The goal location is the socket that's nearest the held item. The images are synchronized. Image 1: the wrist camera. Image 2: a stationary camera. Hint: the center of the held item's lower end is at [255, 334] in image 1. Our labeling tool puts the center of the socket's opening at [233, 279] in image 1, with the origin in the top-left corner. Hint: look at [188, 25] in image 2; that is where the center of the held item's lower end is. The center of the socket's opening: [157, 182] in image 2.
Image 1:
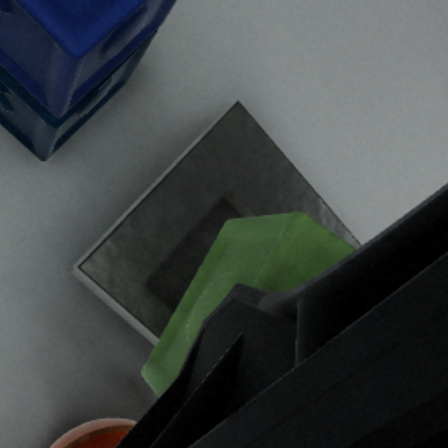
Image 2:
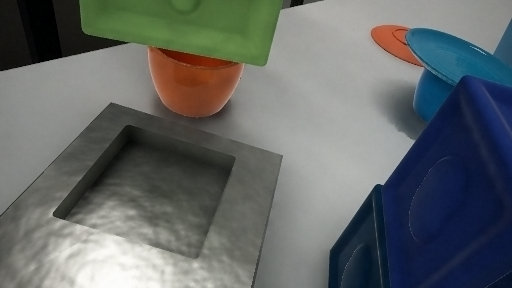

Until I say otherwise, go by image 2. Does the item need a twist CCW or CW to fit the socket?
It needs a 13° twist CW.
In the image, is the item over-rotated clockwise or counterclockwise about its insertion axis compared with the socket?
counterclockwise
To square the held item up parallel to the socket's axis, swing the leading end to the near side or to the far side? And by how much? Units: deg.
7° to the far side
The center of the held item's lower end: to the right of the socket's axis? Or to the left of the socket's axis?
right
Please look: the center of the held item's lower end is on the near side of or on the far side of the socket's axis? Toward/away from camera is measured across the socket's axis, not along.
far side
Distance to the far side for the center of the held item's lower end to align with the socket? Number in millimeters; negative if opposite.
-24.6
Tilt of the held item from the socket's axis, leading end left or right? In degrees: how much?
1° left
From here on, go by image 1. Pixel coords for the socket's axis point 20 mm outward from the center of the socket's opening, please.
[252, 278]
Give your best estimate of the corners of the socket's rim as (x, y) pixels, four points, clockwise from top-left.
[229, 187], [312, 276], [237, 371], [141, 284]
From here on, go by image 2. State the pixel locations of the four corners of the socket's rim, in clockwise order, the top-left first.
[127, 123], [236, 157], [197, 261], [50, 215]
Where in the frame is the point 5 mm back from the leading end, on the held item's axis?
[189, 11]
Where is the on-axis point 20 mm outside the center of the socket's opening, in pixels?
[157, 148]
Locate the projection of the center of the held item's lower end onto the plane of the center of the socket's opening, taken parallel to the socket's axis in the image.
[179, 142]
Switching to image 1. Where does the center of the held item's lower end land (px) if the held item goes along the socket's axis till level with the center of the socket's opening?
[195, 326]
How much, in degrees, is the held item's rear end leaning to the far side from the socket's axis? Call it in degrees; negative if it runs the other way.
-4
